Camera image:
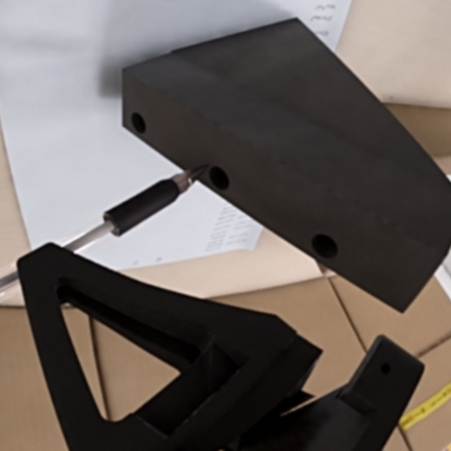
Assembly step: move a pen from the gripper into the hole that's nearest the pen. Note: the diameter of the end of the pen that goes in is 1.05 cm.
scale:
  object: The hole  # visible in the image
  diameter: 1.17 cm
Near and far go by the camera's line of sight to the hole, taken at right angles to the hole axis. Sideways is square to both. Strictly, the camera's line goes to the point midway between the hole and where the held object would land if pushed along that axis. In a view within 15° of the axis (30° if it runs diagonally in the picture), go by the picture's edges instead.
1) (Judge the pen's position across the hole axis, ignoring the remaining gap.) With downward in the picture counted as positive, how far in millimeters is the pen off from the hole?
-7.3 mm
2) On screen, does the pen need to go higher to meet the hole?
No
